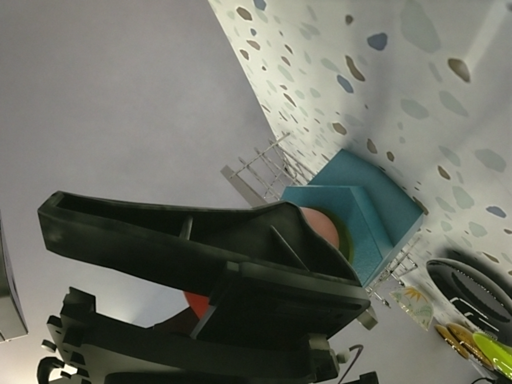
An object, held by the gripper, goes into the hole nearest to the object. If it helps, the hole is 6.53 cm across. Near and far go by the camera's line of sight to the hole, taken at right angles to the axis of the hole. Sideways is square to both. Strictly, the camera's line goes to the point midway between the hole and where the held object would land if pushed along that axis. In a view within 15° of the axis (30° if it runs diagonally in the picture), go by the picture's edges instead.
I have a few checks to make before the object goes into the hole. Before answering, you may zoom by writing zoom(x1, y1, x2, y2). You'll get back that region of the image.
zoom(200, 130, 390, 320)
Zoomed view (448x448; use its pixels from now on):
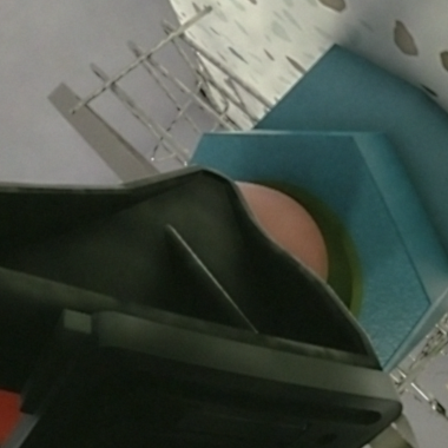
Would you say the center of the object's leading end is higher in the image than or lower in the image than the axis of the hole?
higher
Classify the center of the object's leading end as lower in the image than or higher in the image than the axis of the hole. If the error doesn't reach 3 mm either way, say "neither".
higher
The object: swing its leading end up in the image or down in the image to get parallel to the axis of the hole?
down
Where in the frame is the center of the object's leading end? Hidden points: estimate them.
[262, 258]
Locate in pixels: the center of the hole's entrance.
[269, 280]
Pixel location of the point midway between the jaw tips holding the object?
[110, 264]
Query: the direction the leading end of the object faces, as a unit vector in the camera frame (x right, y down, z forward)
[0.64, -0.10, 0.76]
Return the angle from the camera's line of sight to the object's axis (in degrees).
32.3
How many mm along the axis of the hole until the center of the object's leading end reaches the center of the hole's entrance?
3 mm
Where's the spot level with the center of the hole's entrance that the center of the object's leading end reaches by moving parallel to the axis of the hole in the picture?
[267, 256]
